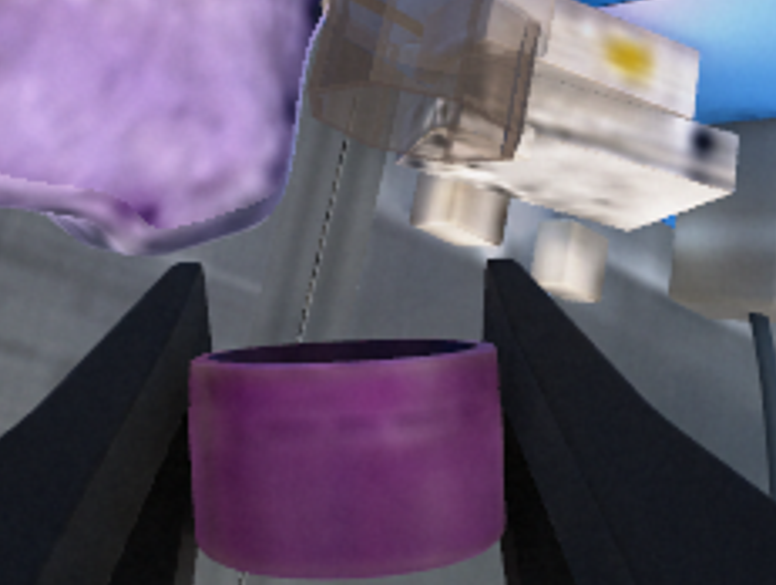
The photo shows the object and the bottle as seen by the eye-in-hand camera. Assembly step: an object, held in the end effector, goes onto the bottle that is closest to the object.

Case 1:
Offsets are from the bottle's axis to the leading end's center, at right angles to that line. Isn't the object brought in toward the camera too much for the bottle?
Yes
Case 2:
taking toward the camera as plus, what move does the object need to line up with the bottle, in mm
-3 mm
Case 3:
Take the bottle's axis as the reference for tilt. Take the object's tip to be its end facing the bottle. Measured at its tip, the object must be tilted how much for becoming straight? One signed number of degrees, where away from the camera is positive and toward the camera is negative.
+11°
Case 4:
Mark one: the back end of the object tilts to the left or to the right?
right
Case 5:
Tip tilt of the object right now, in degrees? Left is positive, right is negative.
+15°
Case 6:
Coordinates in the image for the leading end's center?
(342, 350)
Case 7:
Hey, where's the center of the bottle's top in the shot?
(412, 125)
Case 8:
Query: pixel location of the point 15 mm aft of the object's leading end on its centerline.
(350, 516)
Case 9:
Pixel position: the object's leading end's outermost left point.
(189, 356)
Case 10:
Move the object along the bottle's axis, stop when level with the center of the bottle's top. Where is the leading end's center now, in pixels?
(394, 114)
